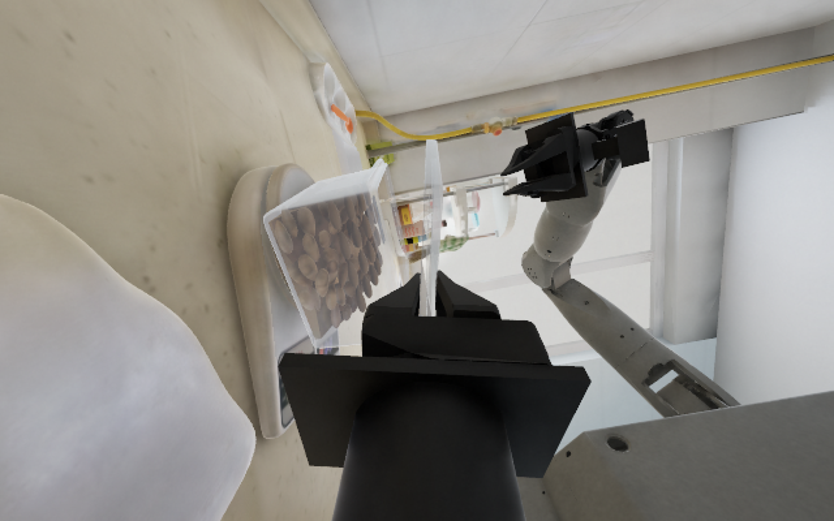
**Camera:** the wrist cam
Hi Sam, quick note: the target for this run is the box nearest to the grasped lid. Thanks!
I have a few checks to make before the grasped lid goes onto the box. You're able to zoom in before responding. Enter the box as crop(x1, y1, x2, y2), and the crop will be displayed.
crop(200, 80, 610, 490)
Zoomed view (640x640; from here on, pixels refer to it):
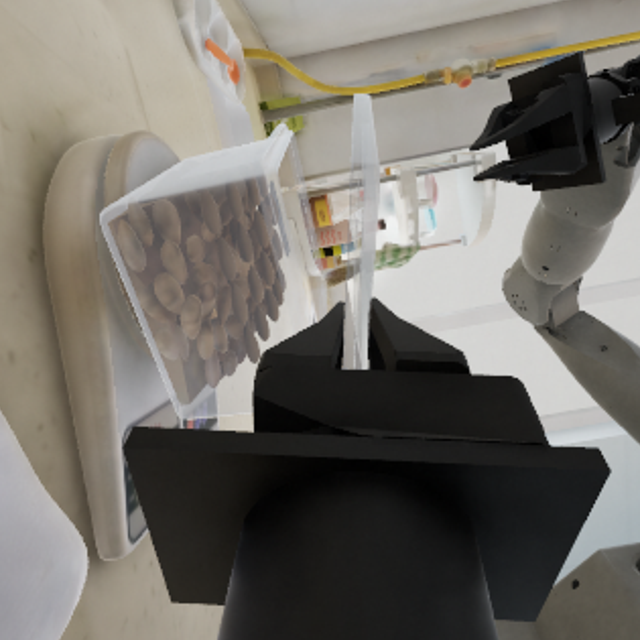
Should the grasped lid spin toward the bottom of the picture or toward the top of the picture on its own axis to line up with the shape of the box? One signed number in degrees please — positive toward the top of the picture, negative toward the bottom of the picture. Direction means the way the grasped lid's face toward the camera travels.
7
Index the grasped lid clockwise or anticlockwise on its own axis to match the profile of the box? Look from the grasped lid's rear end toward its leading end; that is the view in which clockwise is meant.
Clockwise
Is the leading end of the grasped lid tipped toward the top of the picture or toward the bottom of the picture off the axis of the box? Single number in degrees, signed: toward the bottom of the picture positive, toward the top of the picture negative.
-13
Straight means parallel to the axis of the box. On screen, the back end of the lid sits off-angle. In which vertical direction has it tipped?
Down
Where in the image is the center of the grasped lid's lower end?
(348, 236)
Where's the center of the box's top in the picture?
(308, 247)
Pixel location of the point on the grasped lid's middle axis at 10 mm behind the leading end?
(366, 237)
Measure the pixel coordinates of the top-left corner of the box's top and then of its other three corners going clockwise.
(292, 128), (325, 284), (332, 418), (273, 169)
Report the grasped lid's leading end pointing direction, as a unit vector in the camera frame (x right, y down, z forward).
[-1.00, -0.04, 0.02]
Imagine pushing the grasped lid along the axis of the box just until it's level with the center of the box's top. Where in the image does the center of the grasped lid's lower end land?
(306, 244)
